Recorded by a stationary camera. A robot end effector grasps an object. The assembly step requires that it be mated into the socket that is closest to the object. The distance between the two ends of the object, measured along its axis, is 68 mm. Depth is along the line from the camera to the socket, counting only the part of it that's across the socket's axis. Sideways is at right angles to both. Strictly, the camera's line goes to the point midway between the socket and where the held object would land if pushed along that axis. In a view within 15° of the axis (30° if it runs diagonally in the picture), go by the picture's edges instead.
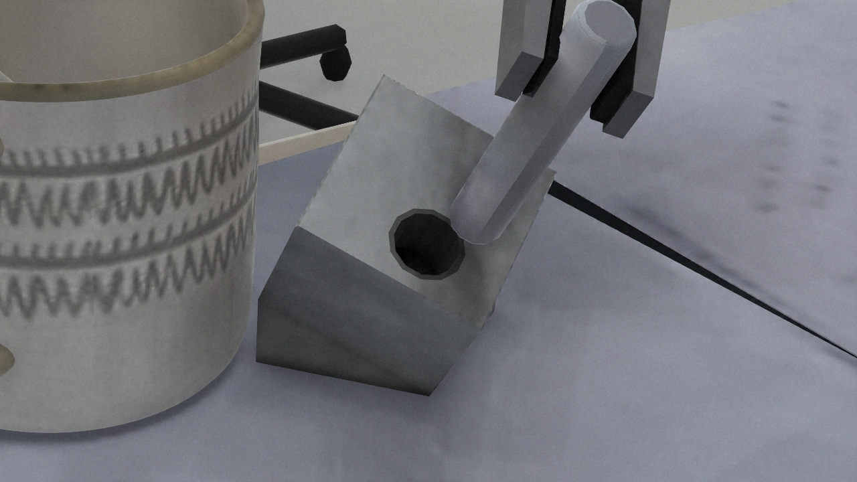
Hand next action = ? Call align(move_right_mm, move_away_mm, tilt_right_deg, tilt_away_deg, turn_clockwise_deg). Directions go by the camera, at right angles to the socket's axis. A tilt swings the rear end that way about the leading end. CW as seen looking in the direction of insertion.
align(-5.5, -3.9, 1, -5, 0)
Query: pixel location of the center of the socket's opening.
[427, 244]
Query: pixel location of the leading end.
[474, 222]
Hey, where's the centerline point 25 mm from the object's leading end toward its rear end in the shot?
[518, 155]
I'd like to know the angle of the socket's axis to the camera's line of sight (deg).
32
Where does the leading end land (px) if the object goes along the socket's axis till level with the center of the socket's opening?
[457, 245]
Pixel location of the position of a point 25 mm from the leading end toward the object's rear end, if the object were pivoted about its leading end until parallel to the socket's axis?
[515, 164]
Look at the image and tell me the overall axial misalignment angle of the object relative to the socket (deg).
5
